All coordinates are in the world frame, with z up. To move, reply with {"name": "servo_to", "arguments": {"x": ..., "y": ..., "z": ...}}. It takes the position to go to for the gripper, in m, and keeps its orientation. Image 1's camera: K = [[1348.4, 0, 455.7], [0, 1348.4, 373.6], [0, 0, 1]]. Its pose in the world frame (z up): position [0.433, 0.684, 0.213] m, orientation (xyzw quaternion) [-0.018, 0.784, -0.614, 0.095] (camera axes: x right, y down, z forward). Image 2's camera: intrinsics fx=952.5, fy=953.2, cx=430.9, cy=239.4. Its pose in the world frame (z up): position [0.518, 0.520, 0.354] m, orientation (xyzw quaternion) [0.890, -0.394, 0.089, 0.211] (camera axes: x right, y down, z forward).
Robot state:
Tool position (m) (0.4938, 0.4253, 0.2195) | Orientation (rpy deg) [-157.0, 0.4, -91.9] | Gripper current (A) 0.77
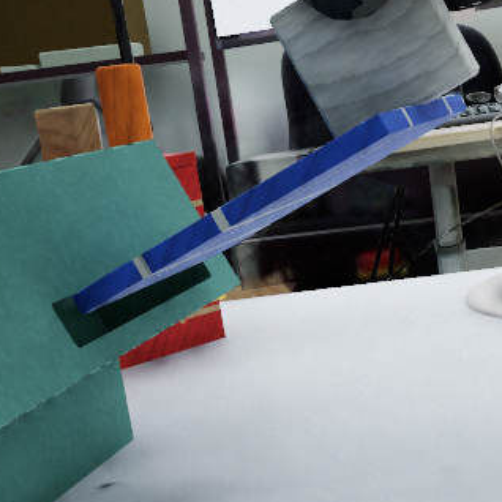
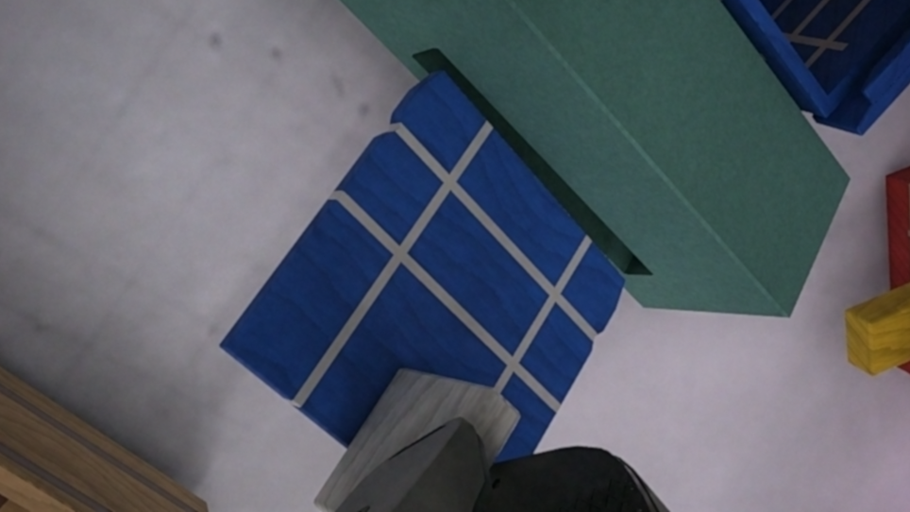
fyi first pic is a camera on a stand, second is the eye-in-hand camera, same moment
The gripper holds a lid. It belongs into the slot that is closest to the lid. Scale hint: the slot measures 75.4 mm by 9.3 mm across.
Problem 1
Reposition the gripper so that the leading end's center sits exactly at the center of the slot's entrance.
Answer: {"name": "servo_to", "arguments": {"x": 0.4964, "y": 0.4247, "z": 0.2167}}
